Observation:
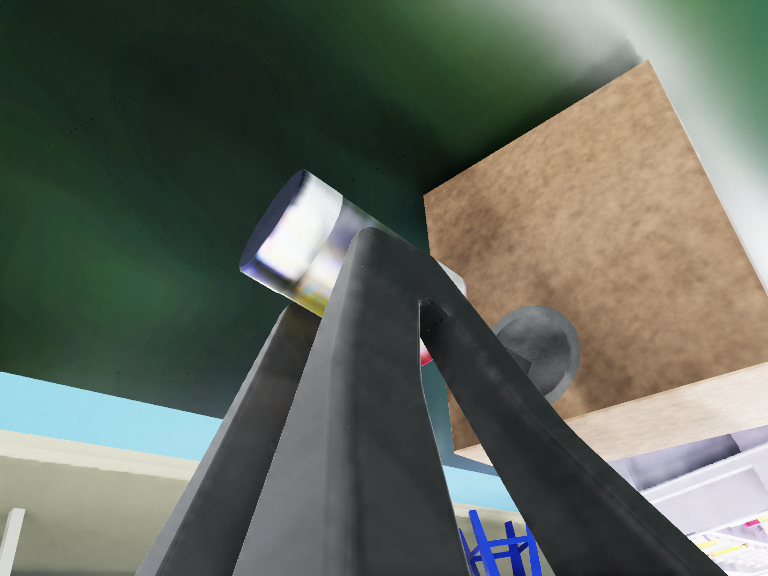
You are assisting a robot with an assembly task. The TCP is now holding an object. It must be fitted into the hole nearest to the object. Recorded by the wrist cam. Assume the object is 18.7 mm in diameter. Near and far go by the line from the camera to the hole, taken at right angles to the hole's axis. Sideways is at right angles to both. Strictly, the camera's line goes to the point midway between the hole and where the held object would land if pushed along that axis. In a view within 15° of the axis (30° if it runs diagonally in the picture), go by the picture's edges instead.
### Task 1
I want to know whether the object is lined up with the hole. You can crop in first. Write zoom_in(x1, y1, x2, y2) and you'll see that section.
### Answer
zoom_in(190, 40, 620, 470)
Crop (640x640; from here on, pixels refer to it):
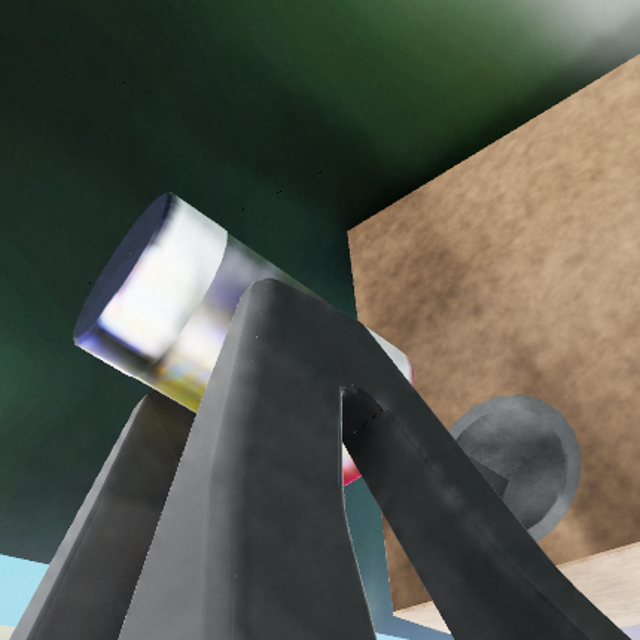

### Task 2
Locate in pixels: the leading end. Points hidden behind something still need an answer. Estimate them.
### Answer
x=361, y=419

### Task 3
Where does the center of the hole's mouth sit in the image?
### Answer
x=500, y=472

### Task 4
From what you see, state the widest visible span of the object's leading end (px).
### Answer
156 px

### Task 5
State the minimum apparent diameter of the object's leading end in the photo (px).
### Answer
73 px

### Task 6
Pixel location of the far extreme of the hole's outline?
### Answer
x=452, y=444

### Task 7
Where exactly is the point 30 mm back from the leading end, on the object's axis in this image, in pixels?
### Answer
x=150, y=285

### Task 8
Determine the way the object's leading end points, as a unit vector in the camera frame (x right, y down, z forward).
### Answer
[0.78, 0.50, 0.37]

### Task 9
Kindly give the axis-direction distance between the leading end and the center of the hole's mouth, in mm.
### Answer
30.8 mm

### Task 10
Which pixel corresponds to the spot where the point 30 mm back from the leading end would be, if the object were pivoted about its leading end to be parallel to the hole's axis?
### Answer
x=174, y=313

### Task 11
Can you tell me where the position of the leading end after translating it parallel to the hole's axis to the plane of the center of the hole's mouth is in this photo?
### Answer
x=490, y=492

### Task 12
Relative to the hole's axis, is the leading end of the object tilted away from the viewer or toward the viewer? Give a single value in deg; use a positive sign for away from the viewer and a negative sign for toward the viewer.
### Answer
-19

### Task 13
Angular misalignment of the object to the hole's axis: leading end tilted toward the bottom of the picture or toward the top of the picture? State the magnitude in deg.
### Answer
down, 2 degrees

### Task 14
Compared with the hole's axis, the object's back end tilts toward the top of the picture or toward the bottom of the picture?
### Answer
up
